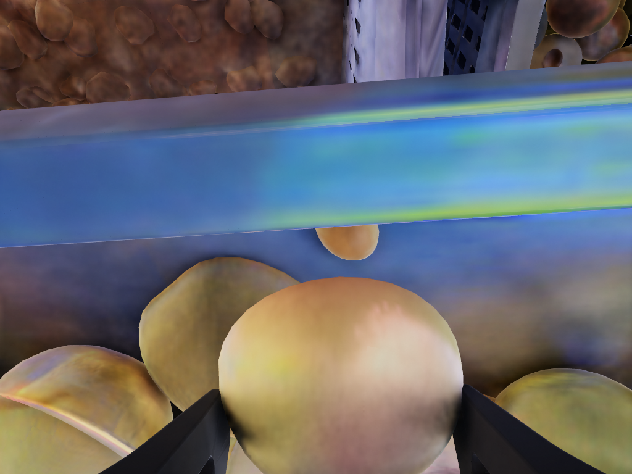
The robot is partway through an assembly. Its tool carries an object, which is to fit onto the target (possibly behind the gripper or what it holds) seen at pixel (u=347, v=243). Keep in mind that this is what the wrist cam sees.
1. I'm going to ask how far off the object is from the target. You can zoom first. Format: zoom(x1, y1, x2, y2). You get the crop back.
zoom(220, 114, 580, 474)
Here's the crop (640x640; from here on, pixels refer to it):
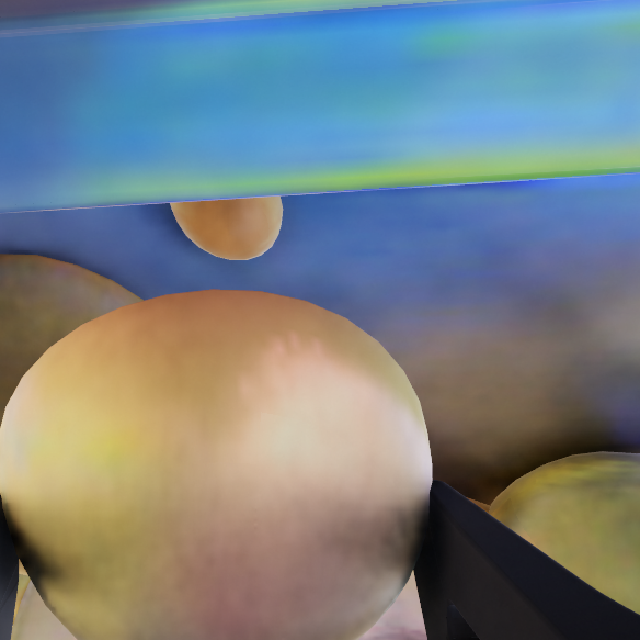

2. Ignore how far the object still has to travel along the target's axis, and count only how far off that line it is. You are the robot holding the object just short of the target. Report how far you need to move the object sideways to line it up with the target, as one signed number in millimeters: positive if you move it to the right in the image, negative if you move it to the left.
+4.3 mm

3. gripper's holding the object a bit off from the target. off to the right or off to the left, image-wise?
to the left

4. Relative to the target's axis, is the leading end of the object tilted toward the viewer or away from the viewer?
away

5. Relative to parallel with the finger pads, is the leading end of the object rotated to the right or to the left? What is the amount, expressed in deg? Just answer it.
0 degrees

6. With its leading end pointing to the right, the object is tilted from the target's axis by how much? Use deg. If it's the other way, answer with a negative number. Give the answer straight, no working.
0

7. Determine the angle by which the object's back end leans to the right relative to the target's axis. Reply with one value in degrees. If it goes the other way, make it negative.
0

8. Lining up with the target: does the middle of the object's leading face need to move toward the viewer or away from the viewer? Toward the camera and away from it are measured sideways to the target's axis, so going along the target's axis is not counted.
toward

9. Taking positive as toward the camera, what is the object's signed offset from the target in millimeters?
-8.1 mm

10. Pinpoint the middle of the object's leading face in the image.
[214, 461]

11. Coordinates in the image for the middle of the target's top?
[227, 230]

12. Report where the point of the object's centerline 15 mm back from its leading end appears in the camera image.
[218, 559]

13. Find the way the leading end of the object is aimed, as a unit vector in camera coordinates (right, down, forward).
[0.01, -0.51, 0.86]

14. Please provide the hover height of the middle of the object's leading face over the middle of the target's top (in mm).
40.0

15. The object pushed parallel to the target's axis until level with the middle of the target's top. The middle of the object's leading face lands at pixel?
[204, 270]
